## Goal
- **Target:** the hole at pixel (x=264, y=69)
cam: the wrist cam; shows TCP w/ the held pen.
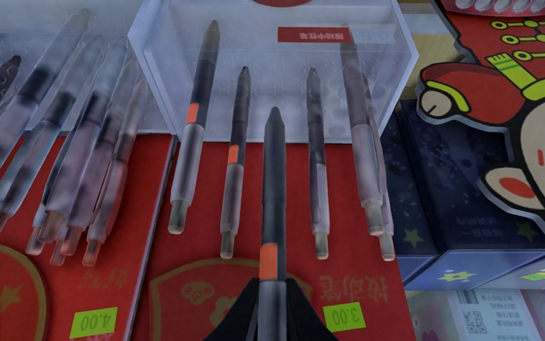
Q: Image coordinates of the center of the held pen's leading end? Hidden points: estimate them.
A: [275, 108]
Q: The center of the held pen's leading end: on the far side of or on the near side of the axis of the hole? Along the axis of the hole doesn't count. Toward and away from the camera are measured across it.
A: Far side
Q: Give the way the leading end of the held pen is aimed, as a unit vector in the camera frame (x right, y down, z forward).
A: [0.02, -0.83, 0.56]
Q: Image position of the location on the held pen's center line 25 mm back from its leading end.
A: [274, 144]
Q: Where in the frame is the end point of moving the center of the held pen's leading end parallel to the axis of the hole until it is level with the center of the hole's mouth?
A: [275, 73]
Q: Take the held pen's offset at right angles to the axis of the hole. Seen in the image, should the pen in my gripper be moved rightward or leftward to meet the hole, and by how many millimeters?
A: Leftward, 6 mm
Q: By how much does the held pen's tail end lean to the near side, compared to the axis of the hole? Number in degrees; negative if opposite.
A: -0.1
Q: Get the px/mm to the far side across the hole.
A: 1.5
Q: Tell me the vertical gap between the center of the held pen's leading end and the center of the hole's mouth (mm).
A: 29 mm
